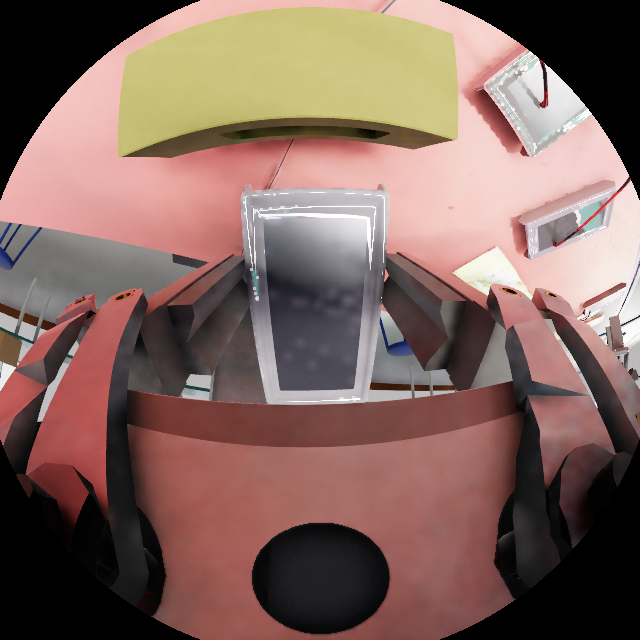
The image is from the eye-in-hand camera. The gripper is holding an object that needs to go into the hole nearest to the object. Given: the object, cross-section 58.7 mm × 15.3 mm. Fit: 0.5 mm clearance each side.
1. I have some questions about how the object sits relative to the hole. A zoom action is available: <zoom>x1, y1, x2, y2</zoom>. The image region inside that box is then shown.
<zoom>140, 70, 510, 440</zoom>
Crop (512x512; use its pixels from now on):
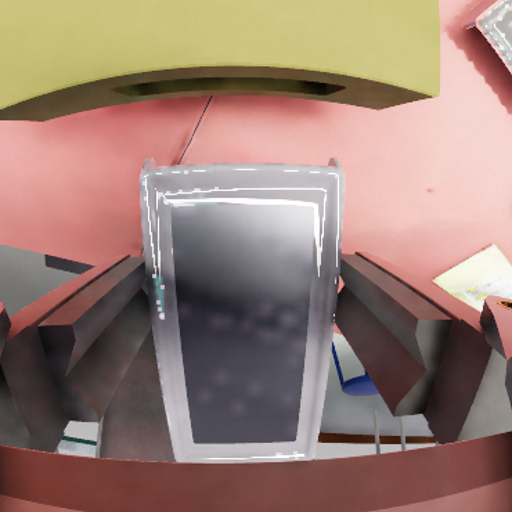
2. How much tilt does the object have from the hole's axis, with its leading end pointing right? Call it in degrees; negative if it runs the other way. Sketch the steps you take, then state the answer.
Leading end at (242,152)
50 mm back along its center line: (243,311)
If it were straight, that would be at (240,305)
The difference has a component of 2.6 px right
At about 3.01 px/mm, that's 2.6 / 3.01 = 0.9 mm
Its tail end leans asin(0.9 / 50) = 1° that way, so its leading end points left
So: -1
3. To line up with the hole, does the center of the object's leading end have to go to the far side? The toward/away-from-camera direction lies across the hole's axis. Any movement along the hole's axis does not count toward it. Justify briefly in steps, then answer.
Leading end at (242,152), hole at (227,84)
Gap along the axis ≈ 19.5 mm
Pushed straight in, it lands at (243,90)
Its miss has a component of 6.0 px to the far side
Scale that way ≈ 0.73 px/mm
Offset = 6.0 / 0.73 = 8.2 mm
So: no
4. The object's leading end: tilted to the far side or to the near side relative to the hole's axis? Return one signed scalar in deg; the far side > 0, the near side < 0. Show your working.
Leading end at (242,152)
50 mm back along its center line: (243,311)
If it were straight, that would be at (240,305)
The difference has a component of 6.9 px to the near side
At about 1.33 px/mm, that's 6.9 / 1.33 = 5.2 mm
Its tail end leans asin(5.2 / 50) = 6° that way, so its leading end points to the far side
So: 6
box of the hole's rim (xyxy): [109, 76, 346, 95]
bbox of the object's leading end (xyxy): [145, 156, 339, 158]
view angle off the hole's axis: 77 degrees
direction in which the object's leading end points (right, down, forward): [0.00, -0.89, -0.45]
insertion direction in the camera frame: [0.02, -0.84, -0.54]
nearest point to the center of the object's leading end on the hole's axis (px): (225,152)
